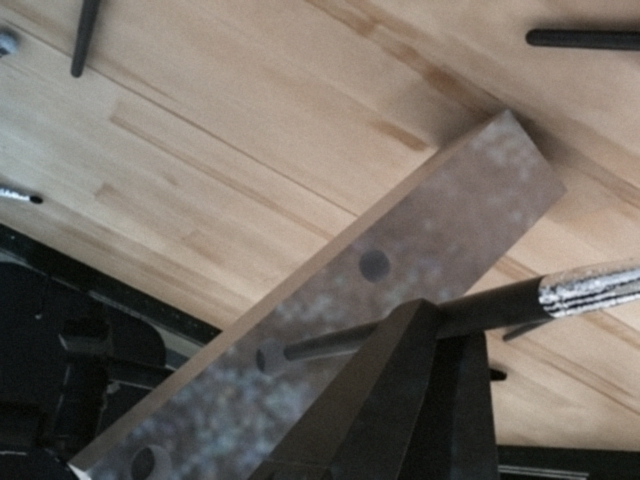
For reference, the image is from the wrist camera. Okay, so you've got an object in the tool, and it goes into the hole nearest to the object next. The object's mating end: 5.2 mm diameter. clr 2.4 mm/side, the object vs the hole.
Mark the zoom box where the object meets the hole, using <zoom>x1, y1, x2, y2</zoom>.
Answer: <zoom>210, 290, 340, 420</zoom>
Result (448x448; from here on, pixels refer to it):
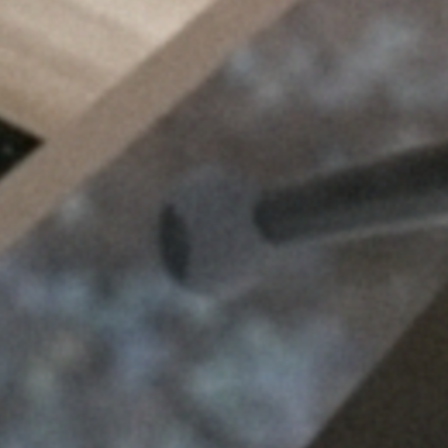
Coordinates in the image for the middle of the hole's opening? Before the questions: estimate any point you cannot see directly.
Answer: (216, 232)
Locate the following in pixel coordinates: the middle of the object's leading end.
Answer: (272, 217)
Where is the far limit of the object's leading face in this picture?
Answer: (298, 211)
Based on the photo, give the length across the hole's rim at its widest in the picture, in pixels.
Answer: 133 px
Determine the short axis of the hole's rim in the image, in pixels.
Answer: 123 px
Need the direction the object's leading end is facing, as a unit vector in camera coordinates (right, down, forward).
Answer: [-0.39, 0.21, 0.90]
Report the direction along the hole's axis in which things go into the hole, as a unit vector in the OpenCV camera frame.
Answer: [-0.39, 0.21, 0.90]
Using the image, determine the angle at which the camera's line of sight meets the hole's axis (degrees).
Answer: 20 degrees
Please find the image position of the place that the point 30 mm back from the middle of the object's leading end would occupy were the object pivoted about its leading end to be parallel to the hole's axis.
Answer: (432, 181)
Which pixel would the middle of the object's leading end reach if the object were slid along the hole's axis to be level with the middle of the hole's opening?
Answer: (267, 218)
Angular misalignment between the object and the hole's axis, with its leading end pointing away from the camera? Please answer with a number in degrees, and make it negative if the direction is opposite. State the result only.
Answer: 0
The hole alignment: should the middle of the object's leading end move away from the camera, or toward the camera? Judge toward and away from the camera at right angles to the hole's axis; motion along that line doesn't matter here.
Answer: toward
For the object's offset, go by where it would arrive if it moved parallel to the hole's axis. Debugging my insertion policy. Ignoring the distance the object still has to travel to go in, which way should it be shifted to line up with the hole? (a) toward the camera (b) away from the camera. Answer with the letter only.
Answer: a
